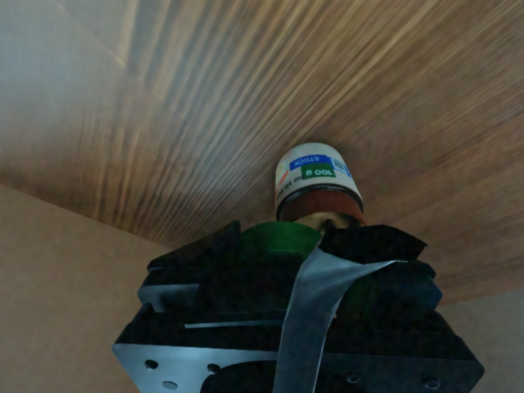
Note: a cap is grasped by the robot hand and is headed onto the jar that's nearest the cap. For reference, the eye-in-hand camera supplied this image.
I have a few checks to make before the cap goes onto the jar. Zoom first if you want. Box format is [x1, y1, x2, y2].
[170, 93, 470, 393]
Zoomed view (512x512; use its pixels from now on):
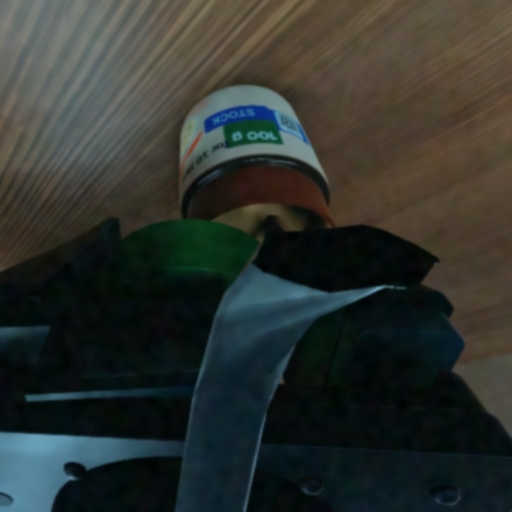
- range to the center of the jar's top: 14.7 cm

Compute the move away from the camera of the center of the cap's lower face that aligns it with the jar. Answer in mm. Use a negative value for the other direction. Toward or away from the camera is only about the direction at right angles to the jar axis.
-1.1

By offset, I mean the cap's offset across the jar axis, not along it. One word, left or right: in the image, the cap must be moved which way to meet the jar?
right

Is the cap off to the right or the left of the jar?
It's off to the left.
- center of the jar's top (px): [260, 248]

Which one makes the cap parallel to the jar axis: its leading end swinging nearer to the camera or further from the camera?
nearer
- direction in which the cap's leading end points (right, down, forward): [0.07, -0.62, 0.78]
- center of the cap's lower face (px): [189, 277]
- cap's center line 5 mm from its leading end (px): [189, 287]
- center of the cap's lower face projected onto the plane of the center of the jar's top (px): [189, 255]
